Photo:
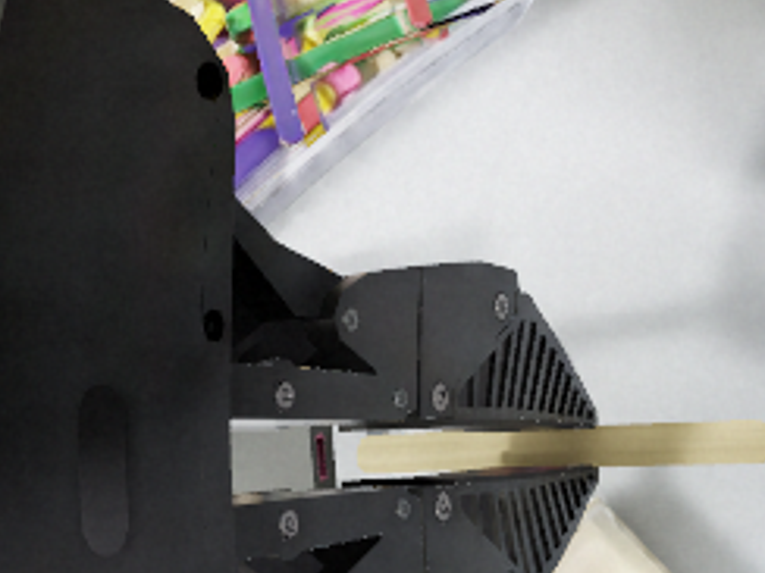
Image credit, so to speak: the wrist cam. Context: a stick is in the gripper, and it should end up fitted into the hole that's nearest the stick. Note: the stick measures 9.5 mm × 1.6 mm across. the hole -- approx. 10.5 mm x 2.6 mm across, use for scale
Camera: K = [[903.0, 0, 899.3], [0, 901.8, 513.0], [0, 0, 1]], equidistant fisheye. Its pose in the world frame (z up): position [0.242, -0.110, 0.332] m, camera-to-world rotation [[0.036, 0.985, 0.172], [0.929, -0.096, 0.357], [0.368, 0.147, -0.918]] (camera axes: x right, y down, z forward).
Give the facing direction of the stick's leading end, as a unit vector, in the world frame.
[-0.02, -0.91, -0.41]

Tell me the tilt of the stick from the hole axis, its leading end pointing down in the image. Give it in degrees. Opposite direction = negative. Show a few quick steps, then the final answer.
Leading end at [358, 455]
50 mm back along its center line: [526, 448]
If it were straight, that would be at [516, 448]
The difference has a component of 0.8 px down in the image
At about 4.33 px/mm, that's 0.8 / 4.33 = 0.2 mm
Its tail end leans asin(0.2 / 50) = 0° that way
So: 0

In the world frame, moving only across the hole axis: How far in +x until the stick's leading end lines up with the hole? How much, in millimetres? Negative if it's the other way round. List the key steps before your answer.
Move down in the image ≈ 0.0 mm, along [1.00, -0.05, 0.07]
Move away from the camera ≈ -0.1 mm, along [0.09, 0.49, -0.87]
x: 0.0 × 1.0 + -0.1 × 0.09 = 0.0 mm
So: 0.0

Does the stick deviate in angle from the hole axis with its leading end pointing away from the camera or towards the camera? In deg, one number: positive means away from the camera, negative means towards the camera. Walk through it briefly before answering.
If it were straight, the stick would be seen about 48° from end-on
It's seen about 53° from end-on
Its tail end leans 53 - 48 = 5° away from the camera, so its leading end points towards the camera
So: -5

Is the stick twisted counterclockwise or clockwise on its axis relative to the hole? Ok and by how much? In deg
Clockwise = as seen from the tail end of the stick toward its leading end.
Hard to tell from this view: somewhere between 27° clockwise and 4° counterclockwise. I'd look again from closer, or from another side.

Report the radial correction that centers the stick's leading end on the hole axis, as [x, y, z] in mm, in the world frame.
[0.0, 0.0, 0.1]

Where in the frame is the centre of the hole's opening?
[321, 457]

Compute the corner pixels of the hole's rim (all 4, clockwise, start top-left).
[316, 437], [322, 436], [326, 476], [320, 477]

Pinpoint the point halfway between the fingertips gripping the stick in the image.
[543, 448]

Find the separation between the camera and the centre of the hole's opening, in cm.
25.2 cm

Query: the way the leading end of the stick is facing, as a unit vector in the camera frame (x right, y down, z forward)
[-1.00, 0.01, 0.05]

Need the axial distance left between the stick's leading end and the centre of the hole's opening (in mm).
13.9

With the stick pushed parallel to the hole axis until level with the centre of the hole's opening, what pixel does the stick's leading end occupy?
[321, 457]
